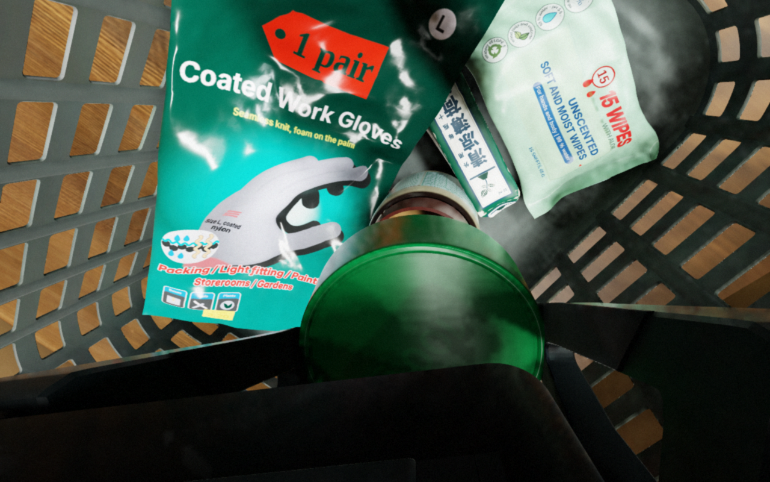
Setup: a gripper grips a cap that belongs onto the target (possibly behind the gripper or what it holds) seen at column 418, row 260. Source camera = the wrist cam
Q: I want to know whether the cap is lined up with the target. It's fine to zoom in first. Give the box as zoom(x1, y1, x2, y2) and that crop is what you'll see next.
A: zoom(210, 40, 650, 480)
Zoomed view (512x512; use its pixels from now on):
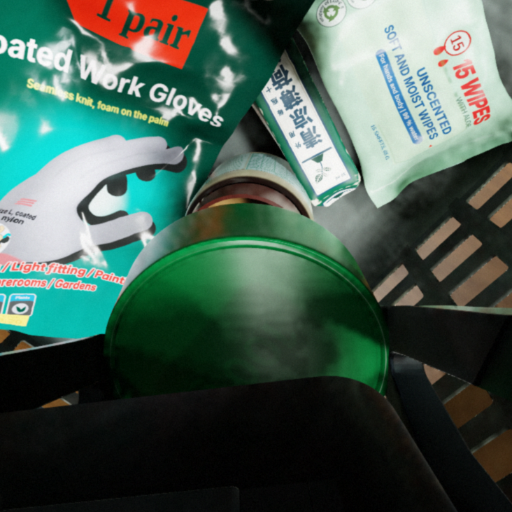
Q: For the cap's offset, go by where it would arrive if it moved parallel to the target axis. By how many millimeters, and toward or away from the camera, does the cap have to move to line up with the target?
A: 17.6 mm away from the camera.
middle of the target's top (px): (242,256)
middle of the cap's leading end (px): (242,319)
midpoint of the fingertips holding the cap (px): (244,345)
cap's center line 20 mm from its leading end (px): (244,368)
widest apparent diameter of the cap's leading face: 247 px
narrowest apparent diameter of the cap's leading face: 210 px
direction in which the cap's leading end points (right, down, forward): [0.07, -0.38, 0.92]
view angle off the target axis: 25°
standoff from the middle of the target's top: 76.6 mm
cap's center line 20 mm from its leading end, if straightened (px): (234,367)
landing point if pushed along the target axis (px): (260,223)
